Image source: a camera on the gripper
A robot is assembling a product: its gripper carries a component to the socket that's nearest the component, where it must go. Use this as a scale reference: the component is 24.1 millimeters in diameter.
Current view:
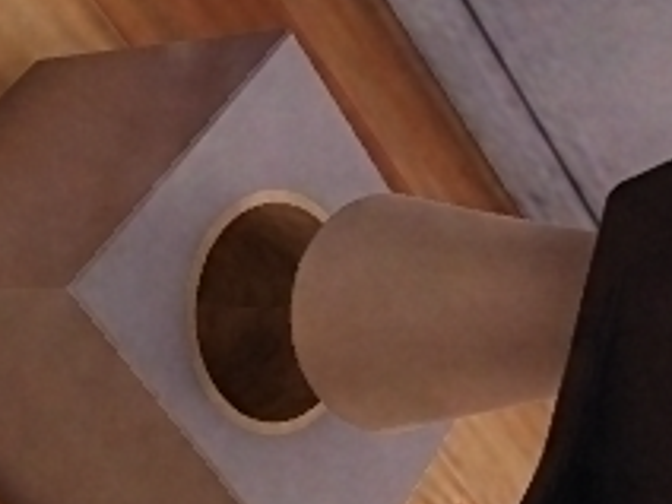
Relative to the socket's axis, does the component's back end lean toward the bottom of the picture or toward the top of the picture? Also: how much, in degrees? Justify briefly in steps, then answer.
Leading end at (386, 312)
20 mm back along its center line: (522, 311)
If it were straight, that would be at (547, 311)
The difference has a component of 0.2 px toward the top of the picture
At about 10.65 px/mm, that's 0.2 / 10.65 = 0.0 mm
Its back end leans asin(0.0 / 20) = 0° that way
Final answer: 0 degrees
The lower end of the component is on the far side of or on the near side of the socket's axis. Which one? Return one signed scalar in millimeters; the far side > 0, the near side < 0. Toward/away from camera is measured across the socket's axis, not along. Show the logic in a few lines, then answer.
Leading end at (386, 312), socket at (279, 311)
Gap along the axis ≈ 23.2 mm
Pushed straight in, it lands at (223, 313)
Its miss has a component of 55.9 px to the near side
Scale that way ≈ 6.63 px/mm
Offset = 55.9 / 6.63 = 8.4 mm
Final answer: -8.4
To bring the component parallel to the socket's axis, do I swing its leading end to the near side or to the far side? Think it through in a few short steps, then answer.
If it were straight, the component would be seen about 49° from end-on
It's seen about 39° from end-on
Its back end leans 49 - 39 = 10° to the near side, so its leading end points to the far side
Final answer: near side
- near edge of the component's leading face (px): (287, 313)
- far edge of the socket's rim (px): (354, 311)
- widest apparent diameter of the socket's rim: 221 px
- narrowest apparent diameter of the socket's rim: 158 px
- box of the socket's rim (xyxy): [195, 201, 354, 422]
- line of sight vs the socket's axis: 45 degrees
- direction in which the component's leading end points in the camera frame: [-0.75, 0.05, 0.66]
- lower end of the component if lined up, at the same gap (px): (439, 310)
